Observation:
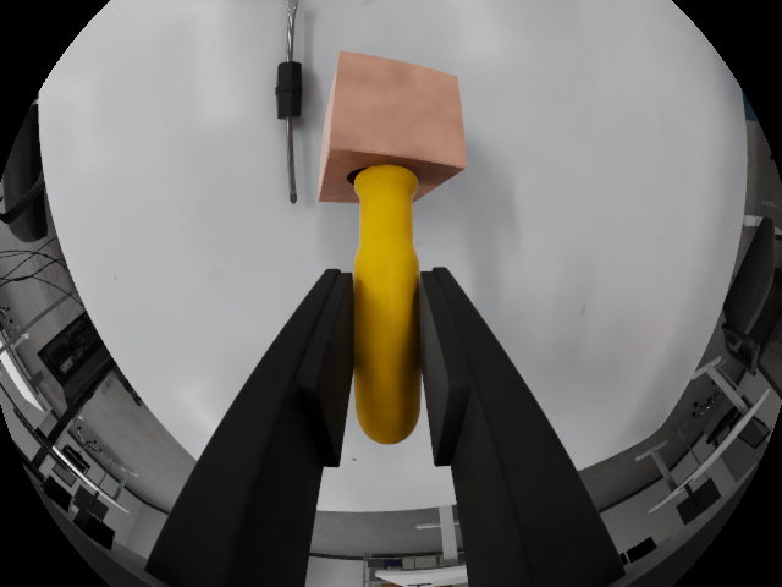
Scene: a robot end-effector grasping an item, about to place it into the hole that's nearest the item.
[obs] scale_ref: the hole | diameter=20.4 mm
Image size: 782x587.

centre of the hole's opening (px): x=378, y=179
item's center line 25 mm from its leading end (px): x=386, y=257
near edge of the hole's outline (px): x=378, y=166
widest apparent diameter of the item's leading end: 63 px
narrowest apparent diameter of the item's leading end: 32 px
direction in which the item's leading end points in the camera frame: [-0.01, -0.99, 0.13]
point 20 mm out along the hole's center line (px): x=378, y=240
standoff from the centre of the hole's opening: 1.5 mm
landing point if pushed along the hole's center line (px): x=386, y=175
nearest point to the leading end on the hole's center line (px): x=378, y=183
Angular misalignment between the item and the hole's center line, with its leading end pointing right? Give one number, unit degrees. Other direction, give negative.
-0.5
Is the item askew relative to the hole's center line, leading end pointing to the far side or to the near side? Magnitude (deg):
10.1° to the far side
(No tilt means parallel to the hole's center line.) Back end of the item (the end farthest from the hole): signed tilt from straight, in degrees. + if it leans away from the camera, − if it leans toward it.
-10.1°
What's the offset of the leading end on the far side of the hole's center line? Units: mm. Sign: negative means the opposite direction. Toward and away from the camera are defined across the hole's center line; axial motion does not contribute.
-3.4
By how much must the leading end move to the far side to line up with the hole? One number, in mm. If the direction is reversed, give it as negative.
3.4
